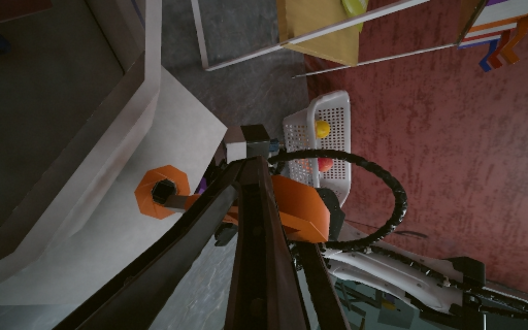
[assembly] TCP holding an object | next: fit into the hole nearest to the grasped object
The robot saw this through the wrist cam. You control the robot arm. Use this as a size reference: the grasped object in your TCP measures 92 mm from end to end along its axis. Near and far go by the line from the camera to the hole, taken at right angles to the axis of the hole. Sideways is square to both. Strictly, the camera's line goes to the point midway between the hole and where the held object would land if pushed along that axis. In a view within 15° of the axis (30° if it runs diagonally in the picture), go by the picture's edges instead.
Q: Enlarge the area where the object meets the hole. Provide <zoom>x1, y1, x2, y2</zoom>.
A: <zoom>110, 150, 220, 260</zoom>
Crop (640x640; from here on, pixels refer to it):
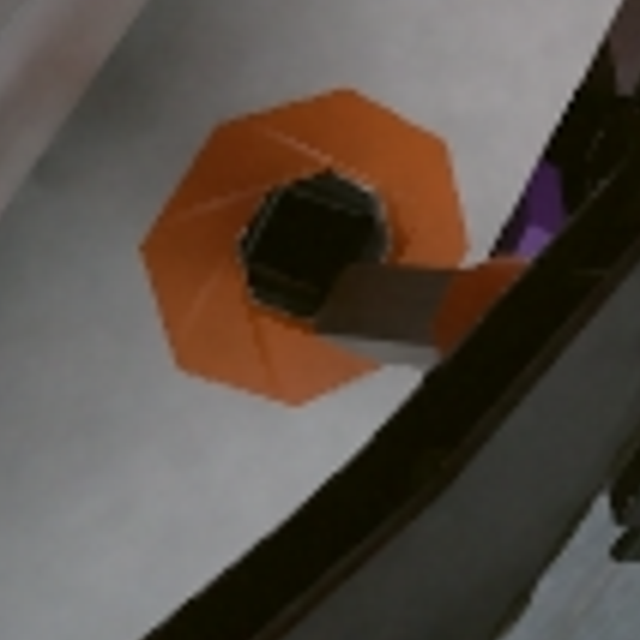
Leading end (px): x=345, y=311
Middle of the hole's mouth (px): x=322, y=246
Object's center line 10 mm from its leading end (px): x=407, y=316
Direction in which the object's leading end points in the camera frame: [-0.85, 0.05, 0.52]
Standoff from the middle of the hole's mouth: 5.2 mm
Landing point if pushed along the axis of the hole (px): x=322, y=301
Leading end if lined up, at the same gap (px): x=346, y=255
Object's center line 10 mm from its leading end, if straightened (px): x=395, y=333
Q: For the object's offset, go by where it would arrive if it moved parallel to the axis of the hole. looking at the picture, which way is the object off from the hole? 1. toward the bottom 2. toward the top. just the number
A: 1
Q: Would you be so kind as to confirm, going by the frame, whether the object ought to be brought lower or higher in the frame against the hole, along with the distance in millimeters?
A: Higher, 5.1 mm
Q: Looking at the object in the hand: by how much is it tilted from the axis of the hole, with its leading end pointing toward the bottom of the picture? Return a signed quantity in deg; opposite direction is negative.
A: +11
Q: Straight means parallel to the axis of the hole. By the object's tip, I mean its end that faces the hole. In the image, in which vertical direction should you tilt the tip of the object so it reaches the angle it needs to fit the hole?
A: Up
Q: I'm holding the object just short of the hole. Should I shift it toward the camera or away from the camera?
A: I should shift it toward the camera.
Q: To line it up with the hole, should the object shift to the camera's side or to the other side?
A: the camera's side
